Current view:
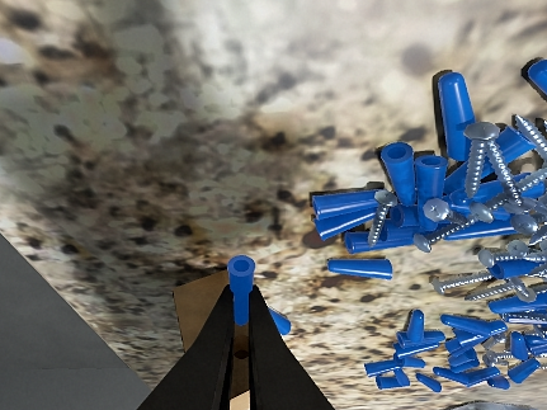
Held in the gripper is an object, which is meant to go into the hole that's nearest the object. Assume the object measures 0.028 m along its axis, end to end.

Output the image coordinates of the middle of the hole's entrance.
(241, 346)

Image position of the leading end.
(241, 320)

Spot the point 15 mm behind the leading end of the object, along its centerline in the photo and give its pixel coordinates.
(241, 292)

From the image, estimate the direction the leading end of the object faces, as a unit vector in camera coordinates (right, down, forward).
[-0.01, 0.90, 0.43]

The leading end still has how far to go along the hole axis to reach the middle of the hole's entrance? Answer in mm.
16.7 mm

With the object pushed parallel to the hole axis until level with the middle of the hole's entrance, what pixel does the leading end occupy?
(241, 338)

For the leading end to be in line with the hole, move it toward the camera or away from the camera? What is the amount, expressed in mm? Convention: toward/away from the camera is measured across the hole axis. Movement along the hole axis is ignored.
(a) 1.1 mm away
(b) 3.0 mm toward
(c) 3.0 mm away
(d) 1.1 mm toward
b

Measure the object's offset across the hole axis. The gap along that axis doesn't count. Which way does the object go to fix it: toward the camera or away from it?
Toward the camera, 3.0 mm.

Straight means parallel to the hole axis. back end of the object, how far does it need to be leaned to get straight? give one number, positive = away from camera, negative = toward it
-12°

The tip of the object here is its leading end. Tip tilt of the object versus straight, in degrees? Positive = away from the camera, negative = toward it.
-12°

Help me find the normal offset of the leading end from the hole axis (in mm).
3.0 mm
